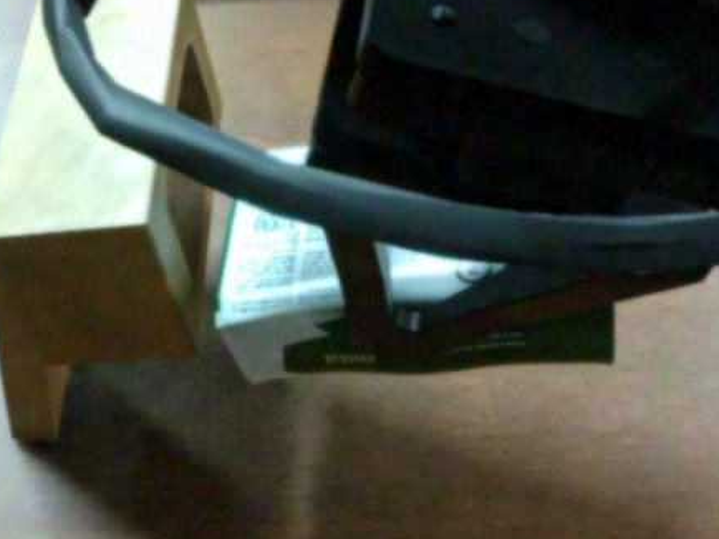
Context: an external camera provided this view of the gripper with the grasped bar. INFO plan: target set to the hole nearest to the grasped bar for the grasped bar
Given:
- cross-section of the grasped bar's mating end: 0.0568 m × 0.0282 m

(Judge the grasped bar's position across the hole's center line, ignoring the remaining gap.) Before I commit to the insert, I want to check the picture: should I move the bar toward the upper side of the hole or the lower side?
Move it toward the upper side in the picture.
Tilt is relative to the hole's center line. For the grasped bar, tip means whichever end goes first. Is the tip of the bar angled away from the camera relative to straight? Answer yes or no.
yes
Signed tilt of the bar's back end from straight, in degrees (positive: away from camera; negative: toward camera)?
-8°
